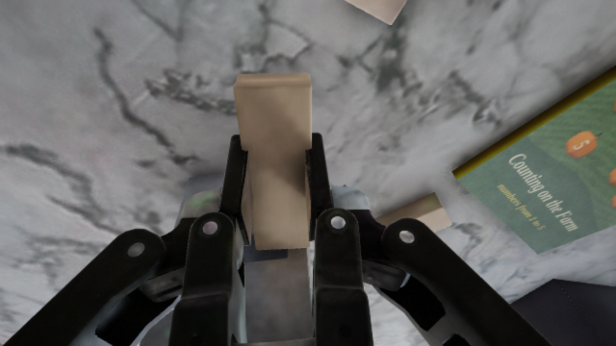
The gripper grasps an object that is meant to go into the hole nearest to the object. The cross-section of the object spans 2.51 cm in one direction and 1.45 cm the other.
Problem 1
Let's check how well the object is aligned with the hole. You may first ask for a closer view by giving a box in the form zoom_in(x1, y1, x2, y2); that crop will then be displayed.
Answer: zoom_in(150, 16, 480, 346)
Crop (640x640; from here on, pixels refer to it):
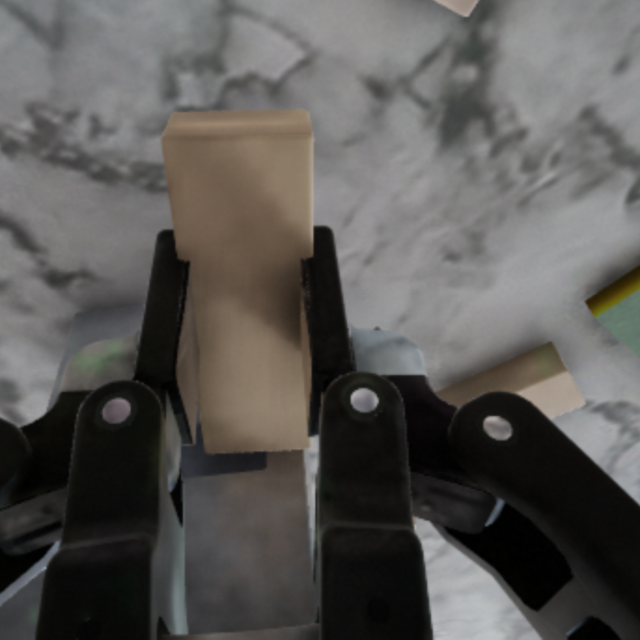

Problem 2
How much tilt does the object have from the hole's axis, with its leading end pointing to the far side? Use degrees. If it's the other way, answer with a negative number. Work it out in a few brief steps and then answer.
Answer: If it were straight, the object would be seen about 36° from end-on
It's seen about 44° from end-on
Its tail end leans 44 - 36 = 8° to the far side, so its leading end points to the near side
So: -8

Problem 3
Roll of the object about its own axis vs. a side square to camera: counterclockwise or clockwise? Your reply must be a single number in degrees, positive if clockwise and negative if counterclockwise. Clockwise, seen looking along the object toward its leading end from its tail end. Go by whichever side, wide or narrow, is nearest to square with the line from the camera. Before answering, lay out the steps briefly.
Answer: Across its leading end, its midline runs from (207, 432) to (310, 427)
Square to the camera, that would run from (207, 434) to (310, 425)
So it's rolled about 3° clockwise
So: 3

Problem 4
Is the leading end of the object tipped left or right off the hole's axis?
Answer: Left

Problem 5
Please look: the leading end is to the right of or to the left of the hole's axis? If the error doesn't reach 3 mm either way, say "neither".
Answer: Right
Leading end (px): (259, 430)
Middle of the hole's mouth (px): (213, 447)
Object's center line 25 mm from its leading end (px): (253, 349)
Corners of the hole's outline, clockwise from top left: (163, 426), (265, 415), (266, 469), (157, 481)
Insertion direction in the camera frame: [0.08, 0.72, 0.69]
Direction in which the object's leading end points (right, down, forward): [0.00, 0.83, 0.56]
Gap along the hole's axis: 4.6 mm
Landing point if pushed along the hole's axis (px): (261, 441)
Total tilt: 10°
